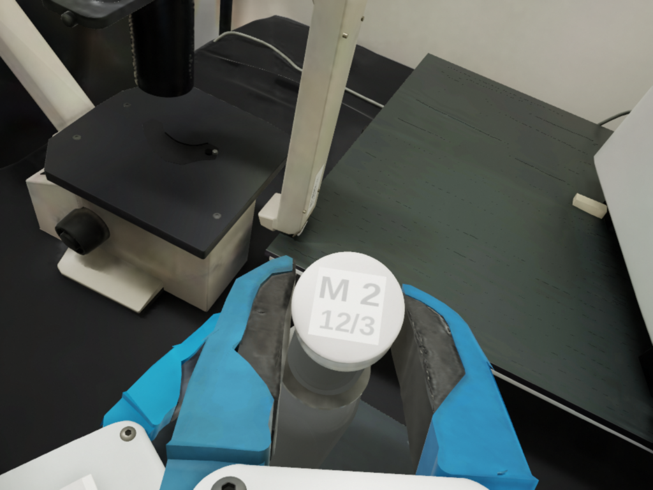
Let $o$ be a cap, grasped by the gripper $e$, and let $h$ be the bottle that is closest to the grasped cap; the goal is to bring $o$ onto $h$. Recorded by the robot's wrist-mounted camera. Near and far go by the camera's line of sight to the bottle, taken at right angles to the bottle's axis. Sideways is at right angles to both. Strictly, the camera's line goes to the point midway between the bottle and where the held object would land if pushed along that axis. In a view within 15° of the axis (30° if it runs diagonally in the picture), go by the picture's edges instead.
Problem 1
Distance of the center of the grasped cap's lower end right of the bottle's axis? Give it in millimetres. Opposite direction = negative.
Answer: 0.6
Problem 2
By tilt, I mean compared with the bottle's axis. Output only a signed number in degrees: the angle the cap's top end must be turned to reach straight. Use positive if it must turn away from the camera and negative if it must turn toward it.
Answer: 26
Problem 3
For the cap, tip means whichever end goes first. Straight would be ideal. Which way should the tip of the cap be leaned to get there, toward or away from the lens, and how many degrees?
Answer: Toward the lens, 26°
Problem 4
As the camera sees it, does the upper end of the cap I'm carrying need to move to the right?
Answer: Yes
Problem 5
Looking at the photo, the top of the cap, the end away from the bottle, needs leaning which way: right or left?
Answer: right
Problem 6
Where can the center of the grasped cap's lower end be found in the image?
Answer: (345, 318)
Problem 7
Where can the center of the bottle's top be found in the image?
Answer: (337, 331)
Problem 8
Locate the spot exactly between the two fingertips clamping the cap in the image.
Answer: (346, 293)
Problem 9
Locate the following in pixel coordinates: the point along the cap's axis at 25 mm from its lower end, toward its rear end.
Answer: (347, 306)
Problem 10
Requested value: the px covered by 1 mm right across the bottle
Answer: 2.4
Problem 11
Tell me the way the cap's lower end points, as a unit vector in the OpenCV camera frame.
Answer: [0.01, 0.32, 0.95]
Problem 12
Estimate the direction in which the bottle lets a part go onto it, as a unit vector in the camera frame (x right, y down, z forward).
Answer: [-0.22, 0.64, 0.74]
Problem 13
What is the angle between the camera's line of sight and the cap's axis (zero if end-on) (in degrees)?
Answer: 10°
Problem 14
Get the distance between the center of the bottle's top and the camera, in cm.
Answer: 19.8 cm
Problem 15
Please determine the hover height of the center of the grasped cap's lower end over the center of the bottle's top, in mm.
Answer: 11.2 mm
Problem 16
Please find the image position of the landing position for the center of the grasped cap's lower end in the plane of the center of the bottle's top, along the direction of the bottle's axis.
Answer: (339, 332)
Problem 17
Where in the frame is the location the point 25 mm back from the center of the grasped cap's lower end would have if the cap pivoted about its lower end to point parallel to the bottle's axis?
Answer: (362, 282)
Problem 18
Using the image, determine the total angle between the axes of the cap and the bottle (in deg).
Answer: 26°
